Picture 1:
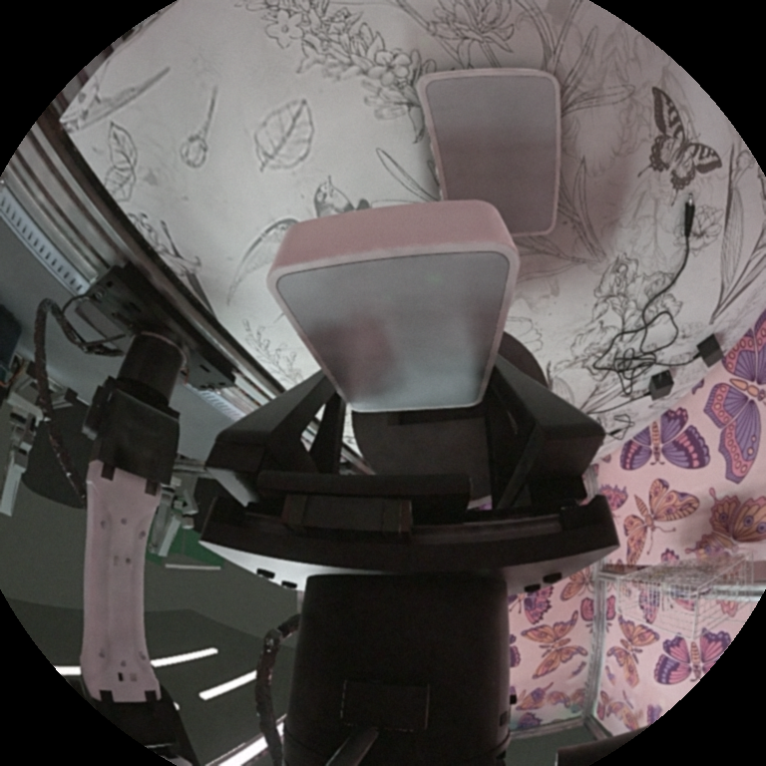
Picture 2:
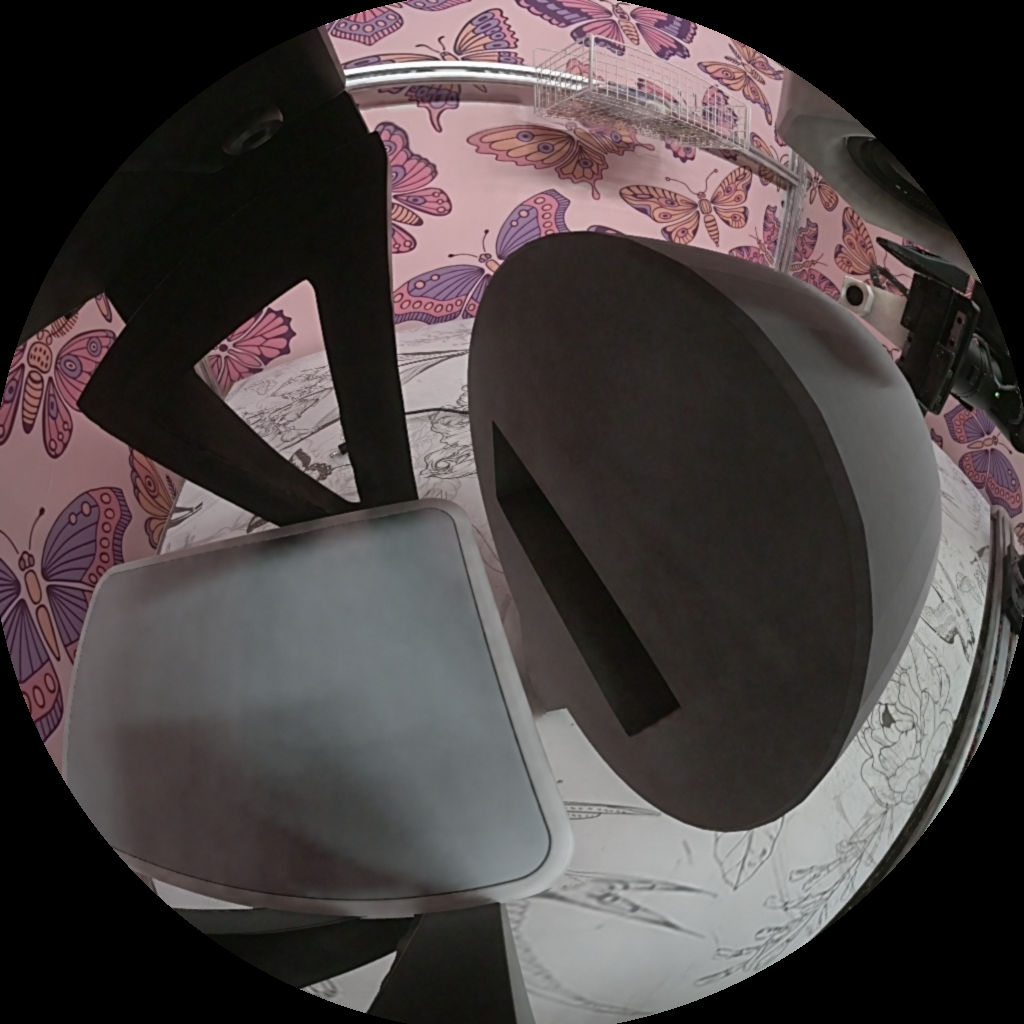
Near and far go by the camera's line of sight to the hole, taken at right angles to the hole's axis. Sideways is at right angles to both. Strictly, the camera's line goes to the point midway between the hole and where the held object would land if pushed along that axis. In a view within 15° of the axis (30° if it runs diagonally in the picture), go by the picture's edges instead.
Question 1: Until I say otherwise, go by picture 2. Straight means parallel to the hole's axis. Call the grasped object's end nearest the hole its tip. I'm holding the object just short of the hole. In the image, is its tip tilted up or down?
Down

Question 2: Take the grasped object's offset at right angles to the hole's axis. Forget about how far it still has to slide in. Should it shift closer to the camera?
No

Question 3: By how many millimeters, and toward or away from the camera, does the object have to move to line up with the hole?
8.4 mm away from the camera.

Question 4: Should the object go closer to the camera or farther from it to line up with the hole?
Farther

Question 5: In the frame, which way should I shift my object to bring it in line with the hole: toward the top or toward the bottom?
top

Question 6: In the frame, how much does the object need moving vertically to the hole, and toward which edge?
14.6 mm, toward the top edge

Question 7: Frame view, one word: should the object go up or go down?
up
